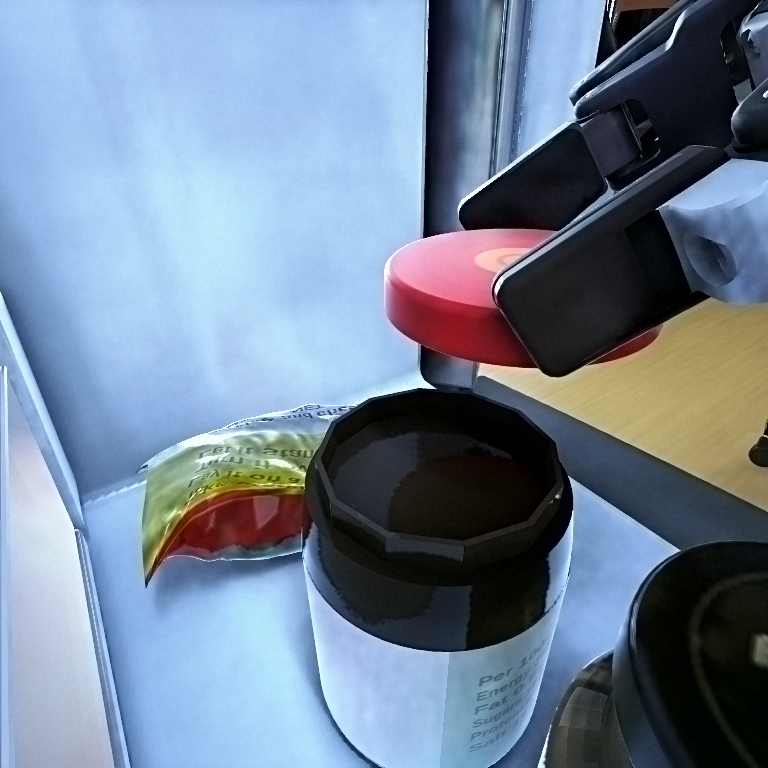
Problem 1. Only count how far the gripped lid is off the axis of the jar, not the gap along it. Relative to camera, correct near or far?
Near
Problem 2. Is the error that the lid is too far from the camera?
Yes
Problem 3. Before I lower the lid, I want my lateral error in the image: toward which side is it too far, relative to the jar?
The right.
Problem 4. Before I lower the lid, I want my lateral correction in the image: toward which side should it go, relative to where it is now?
The left.
